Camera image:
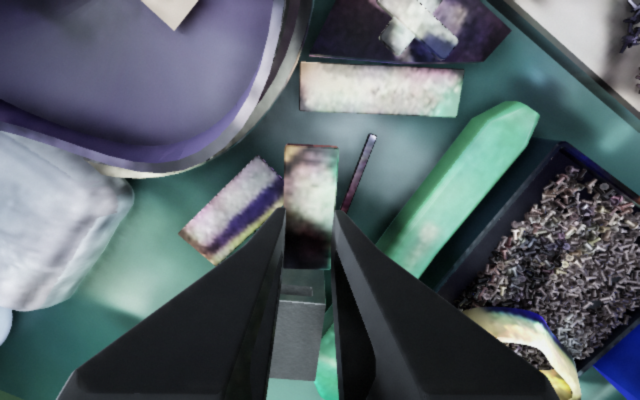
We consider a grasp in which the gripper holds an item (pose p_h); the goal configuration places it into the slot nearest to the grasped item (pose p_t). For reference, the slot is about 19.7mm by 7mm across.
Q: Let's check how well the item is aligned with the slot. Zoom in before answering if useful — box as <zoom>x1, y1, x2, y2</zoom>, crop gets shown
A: <zoom>170, 70, 400, 300</zoom>
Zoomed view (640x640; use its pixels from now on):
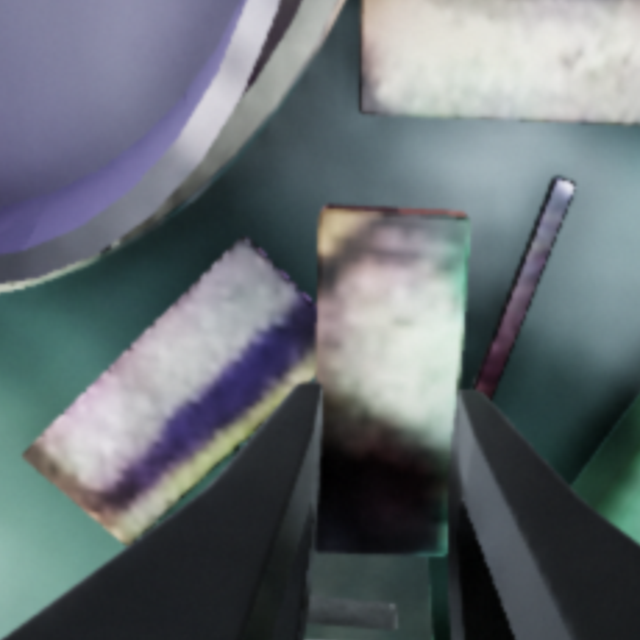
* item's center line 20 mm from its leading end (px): [386, 413]

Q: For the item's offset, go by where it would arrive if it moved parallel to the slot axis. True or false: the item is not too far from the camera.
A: True

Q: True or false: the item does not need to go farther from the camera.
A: False
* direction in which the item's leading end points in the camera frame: [-0.05, 0.95, 0.30]
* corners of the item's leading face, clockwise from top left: [316, 533], [444, 537], [447, 558], [312, 554]
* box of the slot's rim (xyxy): [263, 592, 397, 631]

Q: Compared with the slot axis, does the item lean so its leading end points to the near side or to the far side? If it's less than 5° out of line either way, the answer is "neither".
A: neither
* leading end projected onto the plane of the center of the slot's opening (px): [370, 633]
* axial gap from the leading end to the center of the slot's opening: 0.015 m
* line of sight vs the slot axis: 56°
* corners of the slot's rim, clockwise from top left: [270, 592], [397, 603], [397, 631], [263, 619]
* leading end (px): [380, 545]

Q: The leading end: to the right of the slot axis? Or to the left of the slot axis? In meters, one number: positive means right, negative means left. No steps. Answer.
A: 0.006

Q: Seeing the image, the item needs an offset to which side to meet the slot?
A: The left

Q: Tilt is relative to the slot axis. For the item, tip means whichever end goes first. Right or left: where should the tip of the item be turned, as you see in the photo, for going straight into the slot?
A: left

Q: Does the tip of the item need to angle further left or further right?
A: Further left
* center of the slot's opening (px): [332, 611]
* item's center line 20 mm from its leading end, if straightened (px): [395, 414]
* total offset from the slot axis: 0.008 m
